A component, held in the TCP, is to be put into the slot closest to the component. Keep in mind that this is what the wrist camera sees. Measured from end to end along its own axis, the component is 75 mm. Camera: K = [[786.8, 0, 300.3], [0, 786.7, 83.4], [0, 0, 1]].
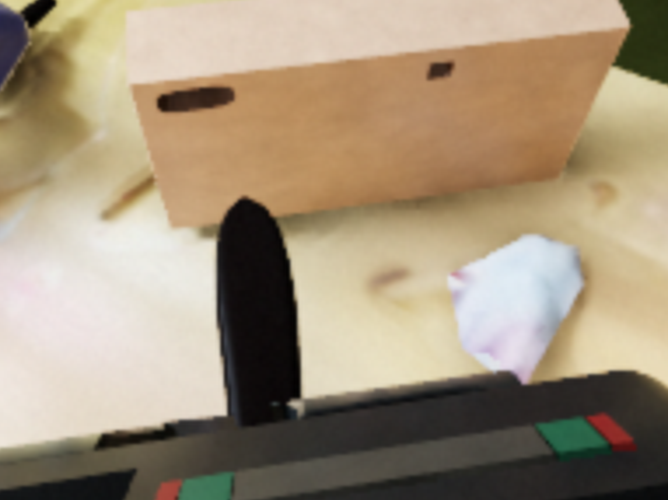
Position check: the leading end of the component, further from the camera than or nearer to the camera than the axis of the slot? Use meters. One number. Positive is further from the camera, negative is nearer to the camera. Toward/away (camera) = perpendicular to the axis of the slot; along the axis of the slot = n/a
0.0018
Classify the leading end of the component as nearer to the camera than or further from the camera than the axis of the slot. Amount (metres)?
0.0018 m further
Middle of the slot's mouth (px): (196, 99)
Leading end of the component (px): (245, 202)
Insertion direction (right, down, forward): [-0.14, -0.77, 0.62]
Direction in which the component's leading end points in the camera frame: [-0.12, -0.80, 0.59]
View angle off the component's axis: 62°
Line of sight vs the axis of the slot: 52°
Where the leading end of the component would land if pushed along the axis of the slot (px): (234, 100)
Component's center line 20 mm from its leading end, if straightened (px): (255, 289)
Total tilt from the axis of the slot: 3°
